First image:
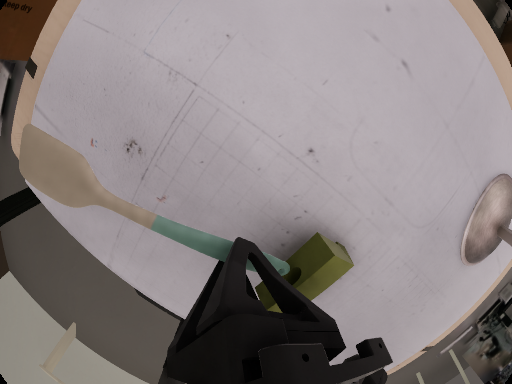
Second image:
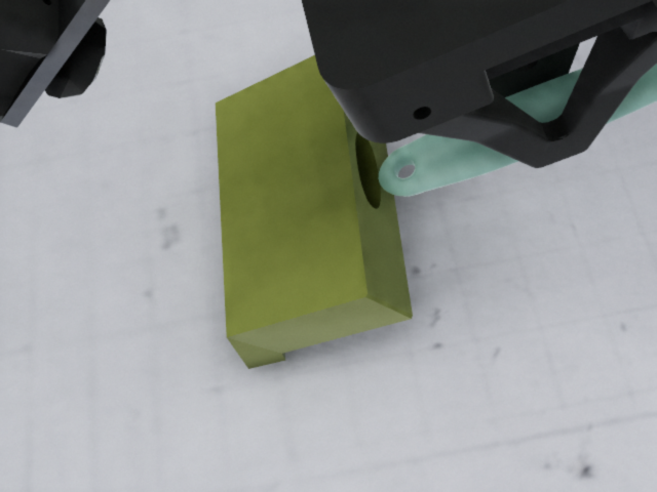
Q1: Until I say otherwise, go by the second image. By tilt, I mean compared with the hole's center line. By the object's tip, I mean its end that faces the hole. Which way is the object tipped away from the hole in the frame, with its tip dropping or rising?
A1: dropping
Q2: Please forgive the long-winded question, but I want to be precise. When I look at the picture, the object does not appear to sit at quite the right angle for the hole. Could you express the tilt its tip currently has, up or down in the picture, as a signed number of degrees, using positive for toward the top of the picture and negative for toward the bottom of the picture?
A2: -2°
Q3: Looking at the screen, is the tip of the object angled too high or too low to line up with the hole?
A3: Too low
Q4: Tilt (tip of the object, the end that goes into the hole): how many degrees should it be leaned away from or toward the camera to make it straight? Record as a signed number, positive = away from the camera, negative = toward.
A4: 12°
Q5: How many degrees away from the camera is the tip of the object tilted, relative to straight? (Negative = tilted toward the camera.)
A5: -12°
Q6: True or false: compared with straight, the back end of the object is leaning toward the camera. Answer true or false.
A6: false
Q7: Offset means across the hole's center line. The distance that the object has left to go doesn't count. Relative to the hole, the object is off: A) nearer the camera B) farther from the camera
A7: B
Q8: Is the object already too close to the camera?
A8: No
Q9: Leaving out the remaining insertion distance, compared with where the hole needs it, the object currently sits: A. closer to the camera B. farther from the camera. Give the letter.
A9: B
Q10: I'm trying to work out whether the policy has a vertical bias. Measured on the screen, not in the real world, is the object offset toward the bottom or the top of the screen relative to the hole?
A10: Bottom
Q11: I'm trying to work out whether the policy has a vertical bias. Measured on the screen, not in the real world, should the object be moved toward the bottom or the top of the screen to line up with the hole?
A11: Top
